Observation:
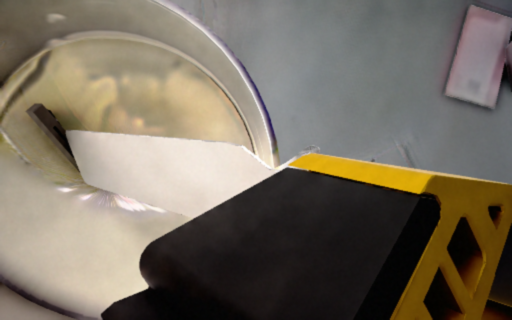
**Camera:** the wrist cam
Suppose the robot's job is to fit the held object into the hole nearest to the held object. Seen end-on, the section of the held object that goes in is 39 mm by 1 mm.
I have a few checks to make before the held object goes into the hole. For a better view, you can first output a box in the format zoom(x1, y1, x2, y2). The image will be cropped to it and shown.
zoom(20, 60, 210, 250)
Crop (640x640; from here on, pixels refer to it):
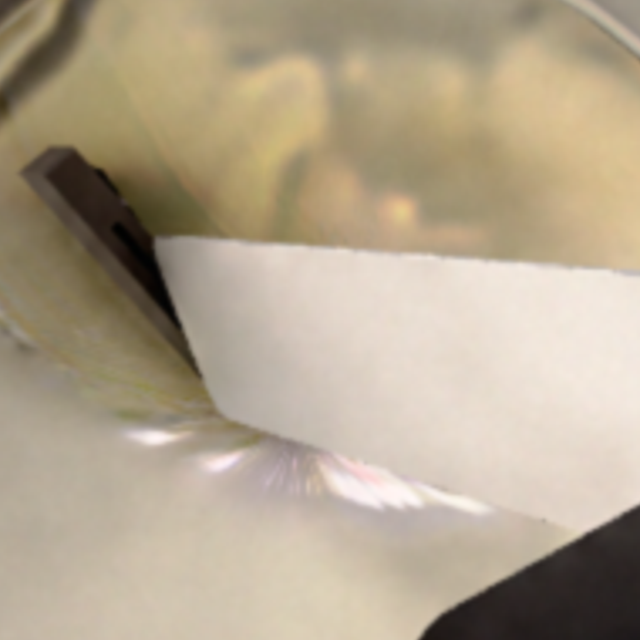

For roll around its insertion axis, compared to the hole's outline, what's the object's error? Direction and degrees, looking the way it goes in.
Clockwise 20.1°

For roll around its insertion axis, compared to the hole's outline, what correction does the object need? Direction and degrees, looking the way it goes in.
Counterclockwise 20.1°

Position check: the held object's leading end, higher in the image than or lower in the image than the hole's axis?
lower

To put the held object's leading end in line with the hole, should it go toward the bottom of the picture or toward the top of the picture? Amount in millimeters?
up, 4.9 mm

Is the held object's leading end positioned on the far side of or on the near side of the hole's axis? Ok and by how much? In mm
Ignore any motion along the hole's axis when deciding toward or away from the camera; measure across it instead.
near side, 0.6 mm

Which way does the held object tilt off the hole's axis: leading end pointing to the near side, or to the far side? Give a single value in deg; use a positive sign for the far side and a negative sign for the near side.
3.9

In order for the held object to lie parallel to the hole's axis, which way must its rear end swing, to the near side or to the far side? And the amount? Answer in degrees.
far side, 3.9°
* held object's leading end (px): [184, 325]
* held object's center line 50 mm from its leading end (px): [266, 343]
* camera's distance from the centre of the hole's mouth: 41.7 cm
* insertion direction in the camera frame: [-0.61, -0.07, 0.79]
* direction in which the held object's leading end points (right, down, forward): [-0.55, -0.07, 0.83]
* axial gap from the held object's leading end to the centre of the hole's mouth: 6.3 mm
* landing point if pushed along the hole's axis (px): [173, 323]
